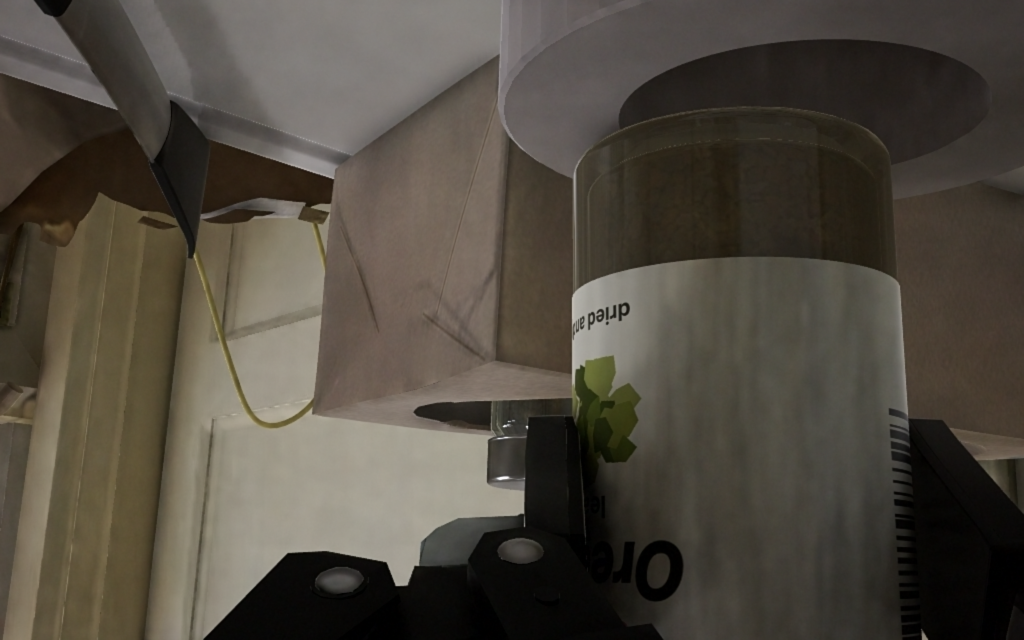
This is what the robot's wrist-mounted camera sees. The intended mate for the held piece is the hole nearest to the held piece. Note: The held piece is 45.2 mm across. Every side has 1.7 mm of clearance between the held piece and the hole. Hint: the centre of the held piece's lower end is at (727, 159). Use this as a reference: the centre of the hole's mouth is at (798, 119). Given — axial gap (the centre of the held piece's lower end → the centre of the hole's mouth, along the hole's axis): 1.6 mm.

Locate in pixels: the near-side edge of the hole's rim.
(803, 40)

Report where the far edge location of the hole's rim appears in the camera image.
(794, 178)

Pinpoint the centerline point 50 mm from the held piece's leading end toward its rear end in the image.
(738, 508)

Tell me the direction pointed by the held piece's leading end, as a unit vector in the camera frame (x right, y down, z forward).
[0.01, -0.98, 0.21]

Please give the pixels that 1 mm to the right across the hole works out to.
7.6

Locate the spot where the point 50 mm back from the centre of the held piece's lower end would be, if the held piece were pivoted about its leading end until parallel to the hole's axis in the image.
(730, 507)

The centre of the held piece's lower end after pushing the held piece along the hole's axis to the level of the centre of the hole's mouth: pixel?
(727, 149)

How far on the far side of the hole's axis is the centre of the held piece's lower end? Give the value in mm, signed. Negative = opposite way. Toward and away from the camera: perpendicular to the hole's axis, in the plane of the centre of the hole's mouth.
10.4

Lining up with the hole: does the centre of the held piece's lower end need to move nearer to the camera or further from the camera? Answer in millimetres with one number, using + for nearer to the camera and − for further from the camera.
10.4

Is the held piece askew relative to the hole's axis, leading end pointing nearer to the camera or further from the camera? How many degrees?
Nearer, 1°

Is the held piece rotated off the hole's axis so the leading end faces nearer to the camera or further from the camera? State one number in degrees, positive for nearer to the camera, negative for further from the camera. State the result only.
1

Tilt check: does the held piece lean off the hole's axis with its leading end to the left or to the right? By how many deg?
Left, 1°
